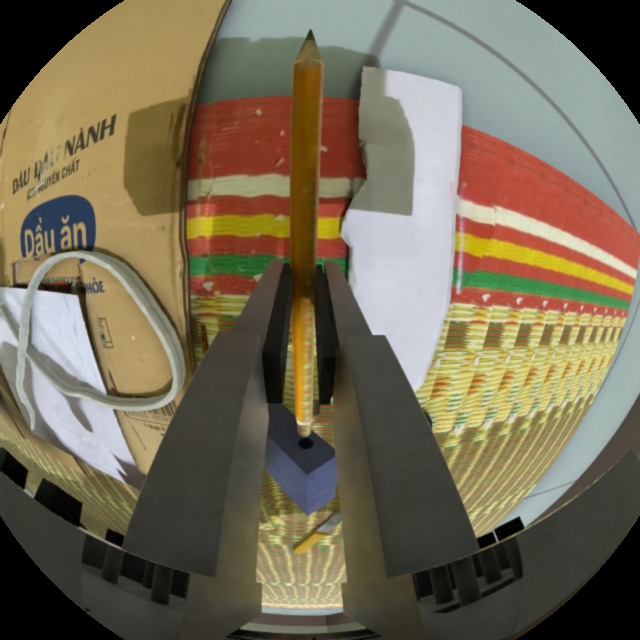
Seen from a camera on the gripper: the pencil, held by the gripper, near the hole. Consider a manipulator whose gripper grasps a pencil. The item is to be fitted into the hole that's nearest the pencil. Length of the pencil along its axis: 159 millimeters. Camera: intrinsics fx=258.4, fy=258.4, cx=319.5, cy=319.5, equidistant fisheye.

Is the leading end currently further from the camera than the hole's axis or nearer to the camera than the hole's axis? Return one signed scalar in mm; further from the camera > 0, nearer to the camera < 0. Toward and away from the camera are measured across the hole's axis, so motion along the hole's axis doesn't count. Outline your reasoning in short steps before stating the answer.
Leading end at (304, 431), hole at (305, 443)
Gap along the axis ≈ 11.5 mm
Pushed straight in, it lands at (304, 446)
Its miss has a component of 2.8 px nearer to the camera
Scale that way ≈ 1.34 px/mm
Offset = 2.8 / 1.34 = 2.1 mm
=> -2.1
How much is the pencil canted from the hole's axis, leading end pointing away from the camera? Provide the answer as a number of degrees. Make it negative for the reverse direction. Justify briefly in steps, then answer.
Leading end at (304, 431)
50 mm back along its center line: (303, 361)
If it were straight, that would be at (303, 346)
The difference has a component of 13.0 px nearer to the camera
At about 1.22 px/mm, that's 13.0 / 1.22 = 10.7 mm
Its back end leans asin(10.7 / 50) = 12° that way, so its leading end points further from the camera
=> 12
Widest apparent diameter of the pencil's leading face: 13 px
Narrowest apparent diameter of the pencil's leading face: 11 px
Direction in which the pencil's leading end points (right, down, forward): [-0.04, 0.83, 0.55]
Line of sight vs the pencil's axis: 32 deg
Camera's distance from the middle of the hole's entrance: 14.6 cm
